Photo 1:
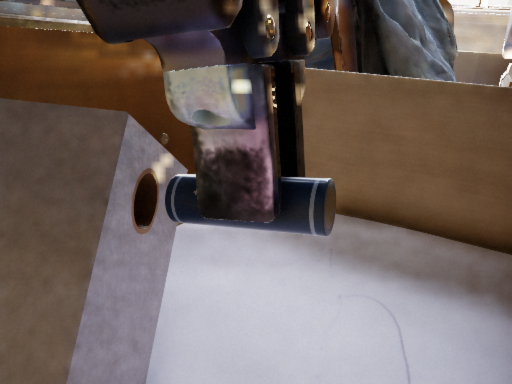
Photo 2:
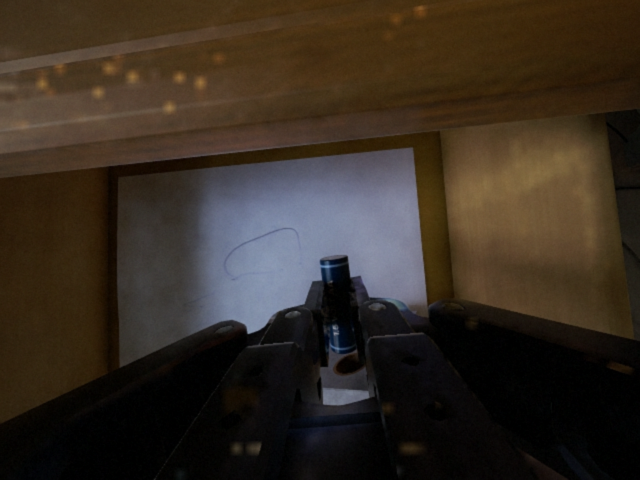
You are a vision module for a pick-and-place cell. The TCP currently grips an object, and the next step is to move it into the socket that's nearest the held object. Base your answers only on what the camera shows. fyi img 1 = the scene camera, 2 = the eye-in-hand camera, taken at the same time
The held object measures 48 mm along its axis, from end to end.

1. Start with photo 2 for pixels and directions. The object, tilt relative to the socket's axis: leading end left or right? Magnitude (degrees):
Left, 12 degrees
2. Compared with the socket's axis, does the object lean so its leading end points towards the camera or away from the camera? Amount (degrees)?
Away, 10 degrees
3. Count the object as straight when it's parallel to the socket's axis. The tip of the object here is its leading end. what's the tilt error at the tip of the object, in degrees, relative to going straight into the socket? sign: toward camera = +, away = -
-10°
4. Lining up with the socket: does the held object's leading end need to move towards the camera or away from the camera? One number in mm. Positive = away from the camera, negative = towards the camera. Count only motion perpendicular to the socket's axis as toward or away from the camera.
+2.2
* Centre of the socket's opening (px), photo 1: x=146, y=201
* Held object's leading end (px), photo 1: x=175, y=198
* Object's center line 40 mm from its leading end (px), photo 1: x=301, y=207
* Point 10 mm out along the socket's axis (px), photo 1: x=177, y=206
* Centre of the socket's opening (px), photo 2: x=351, y=363
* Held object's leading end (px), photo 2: x=344, y=348
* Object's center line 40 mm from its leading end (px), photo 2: x=334, y=272
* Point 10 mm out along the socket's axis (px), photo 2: x=344, y=344
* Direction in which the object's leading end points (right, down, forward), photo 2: [0.13, 0.99, 0.08]
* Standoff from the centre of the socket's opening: 9.2 mm
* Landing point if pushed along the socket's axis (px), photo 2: x=350, y=365
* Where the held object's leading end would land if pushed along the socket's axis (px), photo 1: x=146, y=194
